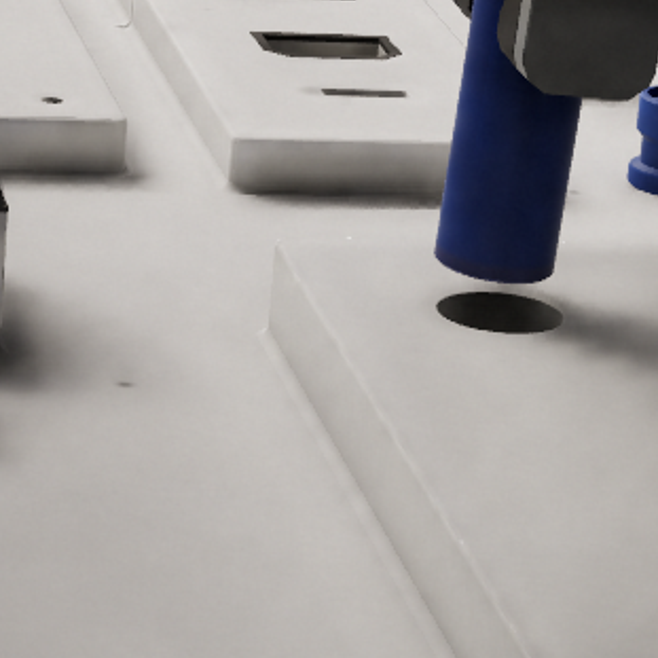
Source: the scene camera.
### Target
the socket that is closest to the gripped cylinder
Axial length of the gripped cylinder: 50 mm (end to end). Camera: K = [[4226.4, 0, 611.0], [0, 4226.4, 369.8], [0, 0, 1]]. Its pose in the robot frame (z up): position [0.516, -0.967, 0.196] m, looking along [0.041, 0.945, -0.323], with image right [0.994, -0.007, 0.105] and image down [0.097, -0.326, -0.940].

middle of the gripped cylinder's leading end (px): (493, 265)
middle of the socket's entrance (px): (500, 311)
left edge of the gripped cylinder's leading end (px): (433, 255)
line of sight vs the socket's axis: 72°
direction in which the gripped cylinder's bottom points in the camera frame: [-0.16, 0.94, 0.30]
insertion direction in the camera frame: [-0.11, 0.94, 0.32]
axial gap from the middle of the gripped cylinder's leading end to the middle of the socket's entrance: 4.5 mm
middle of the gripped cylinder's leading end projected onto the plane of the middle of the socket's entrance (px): (490, 296)
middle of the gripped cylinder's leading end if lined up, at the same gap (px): (503, 280)

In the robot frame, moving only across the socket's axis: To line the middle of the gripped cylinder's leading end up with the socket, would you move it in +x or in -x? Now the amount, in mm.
+x, 1.5 mm

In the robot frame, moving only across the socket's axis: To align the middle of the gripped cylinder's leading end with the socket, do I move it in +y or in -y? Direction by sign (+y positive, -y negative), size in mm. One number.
-6.0

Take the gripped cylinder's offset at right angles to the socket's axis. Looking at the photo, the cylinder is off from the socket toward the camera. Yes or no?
No

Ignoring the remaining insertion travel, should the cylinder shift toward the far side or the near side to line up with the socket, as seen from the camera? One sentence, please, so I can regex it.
It should shift toward the near side.

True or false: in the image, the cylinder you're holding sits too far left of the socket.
True

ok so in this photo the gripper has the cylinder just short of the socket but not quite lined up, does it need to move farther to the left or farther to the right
farther to the right

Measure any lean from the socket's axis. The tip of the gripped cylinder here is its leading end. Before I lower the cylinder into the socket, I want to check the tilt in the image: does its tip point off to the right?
No

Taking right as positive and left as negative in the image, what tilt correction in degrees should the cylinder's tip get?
3°

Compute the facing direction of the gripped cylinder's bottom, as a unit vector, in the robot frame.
[-0.06, -0.02, -1.00]

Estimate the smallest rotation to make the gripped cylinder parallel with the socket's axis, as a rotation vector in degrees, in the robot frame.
[1, -3, 0]

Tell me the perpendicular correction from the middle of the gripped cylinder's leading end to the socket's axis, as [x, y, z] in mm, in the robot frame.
[1.5, -6.0, 0.0]
